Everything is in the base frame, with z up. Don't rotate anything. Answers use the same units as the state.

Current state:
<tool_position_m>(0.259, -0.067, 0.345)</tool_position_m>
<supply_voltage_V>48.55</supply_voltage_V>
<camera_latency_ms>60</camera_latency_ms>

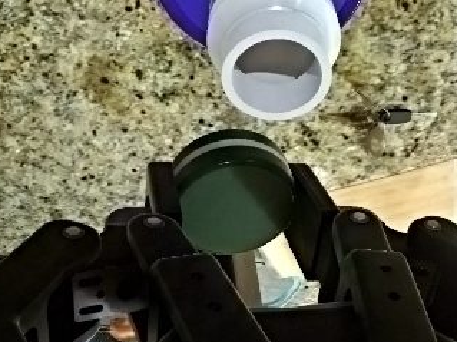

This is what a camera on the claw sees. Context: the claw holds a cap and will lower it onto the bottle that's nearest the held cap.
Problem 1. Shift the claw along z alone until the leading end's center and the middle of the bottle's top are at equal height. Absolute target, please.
(0.259, -0.067, 0.312)
